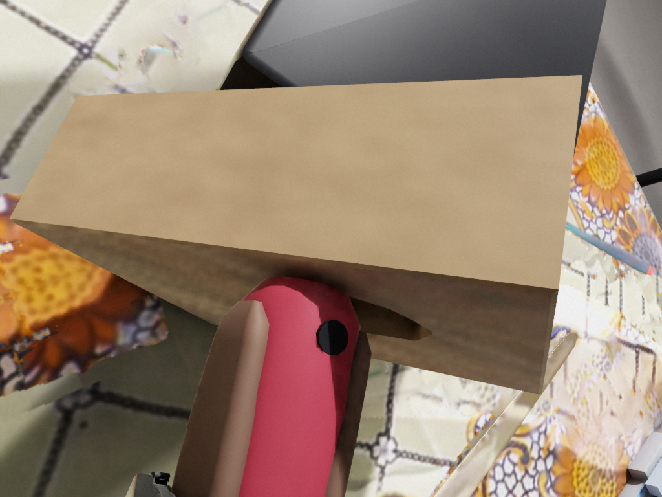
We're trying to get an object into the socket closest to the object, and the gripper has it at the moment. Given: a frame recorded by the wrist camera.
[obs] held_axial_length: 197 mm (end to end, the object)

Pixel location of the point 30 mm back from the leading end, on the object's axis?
(271, 445)
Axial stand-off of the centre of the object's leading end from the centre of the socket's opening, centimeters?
0.1 cm
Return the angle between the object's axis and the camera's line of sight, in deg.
76 degrees
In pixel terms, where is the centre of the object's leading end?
(307, 287)
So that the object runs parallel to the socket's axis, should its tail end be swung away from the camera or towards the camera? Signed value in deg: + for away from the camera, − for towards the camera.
0
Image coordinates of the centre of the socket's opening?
(355, 316)
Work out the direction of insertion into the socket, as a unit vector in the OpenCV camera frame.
[0.26, -0.90, 0.34]
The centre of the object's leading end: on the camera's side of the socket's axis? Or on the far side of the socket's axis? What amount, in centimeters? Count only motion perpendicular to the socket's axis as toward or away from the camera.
camera's side, 1.9 cm
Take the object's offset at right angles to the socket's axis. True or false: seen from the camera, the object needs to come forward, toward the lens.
False
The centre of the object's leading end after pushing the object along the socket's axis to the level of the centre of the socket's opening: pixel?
(309, 281)
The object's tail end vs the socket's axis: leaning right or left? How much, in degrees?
right, 4 degrees
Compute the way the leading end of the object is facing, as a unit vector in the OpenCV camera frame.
[0.20, -0.92, 0.33]
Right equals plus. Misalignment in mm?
-12 mm
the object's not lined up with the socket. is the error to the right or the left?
to the left
